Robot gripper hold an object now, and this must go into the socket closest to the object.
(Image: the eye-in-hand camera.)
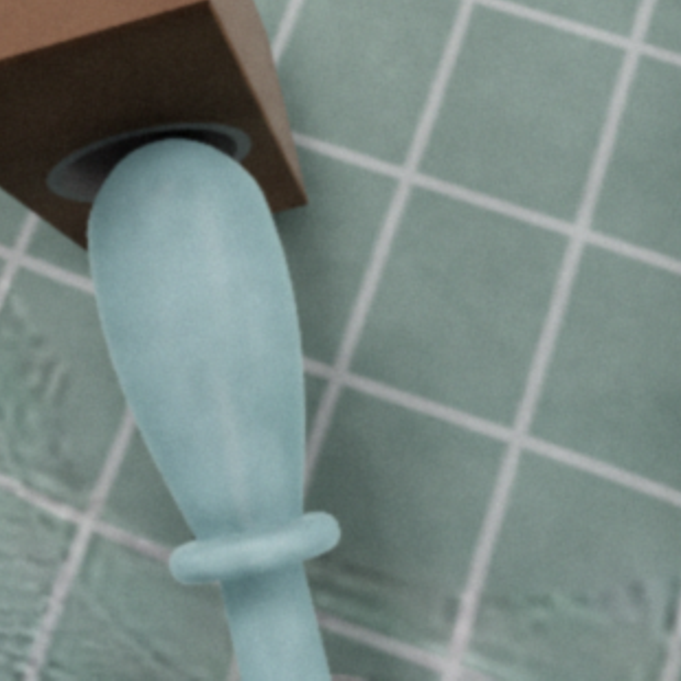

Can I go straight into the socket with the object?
No. Swing the object's back end 6.1° toward the camera, pivoting on its leading end. Move the object 2.3 mm left and 16.8 mm away from the camera. Then guide it straight in.
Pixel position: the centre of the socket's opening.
[149, 165]
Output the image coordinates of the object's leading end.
[158, 143]
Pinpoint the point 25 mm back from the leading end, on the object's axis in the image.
[192, 287]
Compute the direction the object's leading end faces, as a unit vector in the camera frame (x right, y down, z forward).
[-0.22, -0.94, 0.25]
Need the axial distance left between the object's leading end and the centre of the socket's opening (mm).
2.6 mm
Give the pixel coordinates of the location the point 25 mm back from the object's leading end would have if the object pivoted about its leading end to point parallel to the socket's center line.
[187, 285]
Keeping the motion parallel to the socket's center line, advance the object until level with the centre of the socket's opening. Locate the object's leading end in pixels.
[155, 129]
